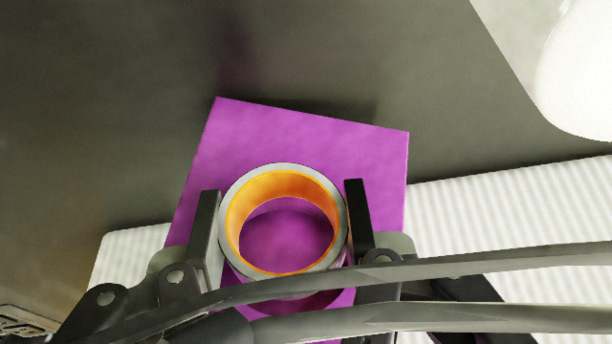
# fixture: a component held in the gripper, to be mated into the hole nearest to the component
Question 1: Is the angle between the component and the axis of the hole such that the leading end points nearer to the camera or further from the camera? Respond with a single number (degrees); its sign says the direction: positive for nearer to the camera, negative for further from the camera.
-7
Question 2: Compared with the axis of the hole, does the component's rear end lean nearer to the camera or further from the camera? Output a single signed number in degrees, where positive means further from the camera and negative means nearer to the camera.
-7
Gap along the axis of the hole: 3 mm
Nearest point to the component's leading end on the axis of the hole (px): (288, 248)
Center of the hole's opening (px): (287, 251)
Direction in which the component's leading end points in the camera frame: [0.00, 0.44, 0.90]
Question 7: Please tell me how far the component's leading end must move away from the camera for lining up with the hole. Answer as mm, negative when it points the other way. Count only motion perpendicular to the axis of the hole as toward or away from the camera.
-3
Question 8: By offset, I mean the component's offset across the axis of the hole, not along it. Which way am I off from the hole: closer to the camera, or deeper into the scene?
Deeper into the scene.
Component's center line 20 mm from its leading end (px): (284, 223)
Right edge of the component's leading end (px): (346, 248)
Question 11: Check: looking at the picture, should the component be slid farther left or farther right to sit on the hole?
Farther right
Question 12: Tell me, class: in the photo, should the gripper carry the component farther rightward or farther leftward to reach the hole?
It should carry it farther rightward.
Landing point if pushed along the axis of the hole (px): (286, 244)
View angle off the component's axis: 18°
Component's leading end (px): (286, 240)
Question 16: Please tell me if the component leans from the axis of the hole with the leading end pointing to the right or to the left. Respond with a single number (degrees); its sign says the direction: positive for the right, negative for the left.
5
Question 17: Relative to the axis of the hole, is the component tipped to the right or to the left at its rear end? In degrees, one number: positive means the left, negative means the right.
5
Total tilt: 8°
